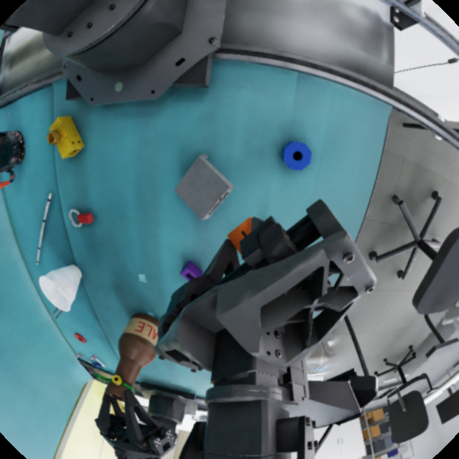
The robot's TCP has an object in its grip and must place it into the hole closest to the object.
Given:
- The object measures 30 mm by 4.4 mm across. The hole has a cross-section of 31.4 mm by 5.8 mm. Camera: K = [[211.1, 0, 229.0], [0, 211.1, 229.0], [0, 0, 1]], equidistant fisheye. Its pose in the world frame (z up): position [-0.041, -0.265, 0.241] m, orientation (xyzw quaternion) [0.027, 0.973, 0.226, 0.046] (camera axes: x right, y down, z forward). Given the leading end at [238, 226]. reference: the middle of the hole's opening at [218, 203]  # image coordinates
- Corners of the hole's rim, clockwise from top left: [227, 192], [229, 192], [210, 214], [207, 215]
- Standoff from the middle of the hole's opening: 30.3 mm
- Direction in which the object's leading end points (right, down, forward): [-0.59, -0.79, 0.14]

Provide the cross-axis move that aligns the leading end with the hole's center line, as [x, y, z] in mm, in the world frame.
[-0.5, -0.4, -0.1]

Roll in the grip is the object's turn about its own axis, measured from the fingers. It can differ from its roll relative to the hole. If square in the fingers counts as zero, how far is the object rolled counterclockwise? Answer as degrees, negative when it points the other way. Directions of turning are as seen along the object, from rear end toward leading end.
-7

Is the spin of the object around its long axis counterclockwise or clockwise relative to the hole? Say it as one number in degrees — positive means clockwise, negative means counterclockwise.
8

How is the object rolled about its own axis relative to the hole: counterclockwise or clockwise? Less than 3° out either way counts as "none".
Clockwise
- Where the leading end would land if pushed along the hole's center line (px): [217, 204]

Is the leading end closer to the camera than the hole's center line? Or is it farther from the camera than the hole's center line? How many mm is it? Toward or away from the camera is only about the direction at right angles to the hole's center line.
Can't tell exactly from this view: probably between 7.0 mm closer and 9.0 mm farther. A closer look or another angle would help.

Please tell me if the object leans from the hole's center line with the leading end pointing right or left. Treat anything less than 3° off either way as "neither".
Right

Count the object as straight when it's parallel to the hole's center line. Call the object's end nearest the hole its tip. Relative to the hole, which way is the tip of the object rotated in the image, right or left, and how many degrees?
Right, 7 degrees

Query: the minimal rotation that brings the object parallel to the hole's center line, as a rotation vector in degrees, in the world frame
[1, -3, 6]
